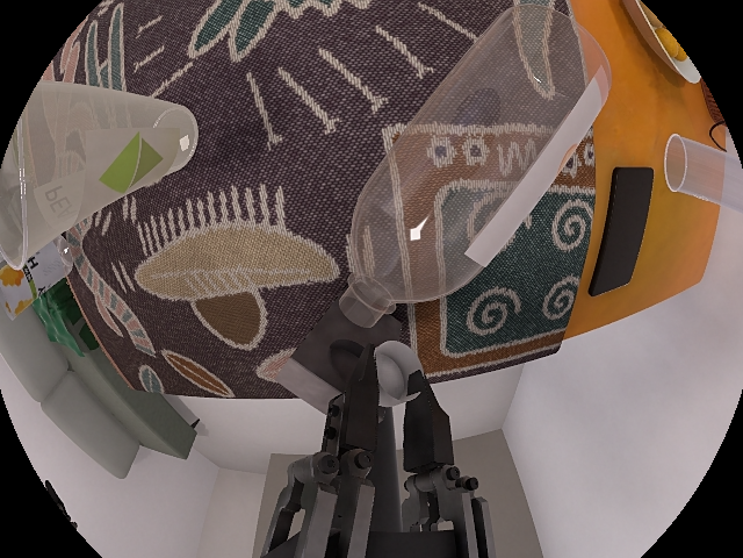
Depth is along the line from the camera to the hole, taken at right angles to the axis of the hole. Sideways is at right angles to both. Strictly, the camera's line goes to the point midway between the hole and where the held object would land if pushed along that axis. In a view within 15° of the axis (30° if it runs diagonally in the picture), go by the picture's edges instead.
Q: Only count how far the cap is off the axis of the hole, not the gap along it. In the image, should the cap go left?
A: Yes

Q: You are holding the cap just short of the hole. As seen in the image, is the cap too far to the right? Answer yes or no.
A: Yes

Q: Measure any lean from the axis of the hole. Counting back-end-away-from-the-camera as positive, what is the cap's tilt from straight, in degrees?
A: -15 degrees

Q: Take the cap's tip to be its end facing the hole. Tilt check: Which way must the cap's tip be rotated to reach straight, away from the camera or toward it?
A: The tip must be rotated 15° toward the camera.

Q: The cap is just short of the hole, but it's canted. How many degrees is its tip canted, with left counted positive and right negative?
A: +10°

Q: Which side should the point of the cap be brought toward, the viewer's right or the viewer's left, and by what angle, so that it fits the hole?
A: The viewer's right, 10°

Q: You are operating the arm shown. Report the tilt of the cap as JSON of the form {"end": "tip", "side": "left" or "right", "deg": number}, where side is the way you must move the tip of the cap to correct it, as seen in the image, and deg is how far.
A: {"end": "tip", "side": "right", "deg": 10}

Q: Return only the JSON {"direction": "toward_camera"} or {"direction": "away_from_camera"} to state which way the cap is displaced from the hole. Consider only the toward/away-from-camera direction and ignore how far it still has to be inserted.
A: {"direction": "toward_camera"}
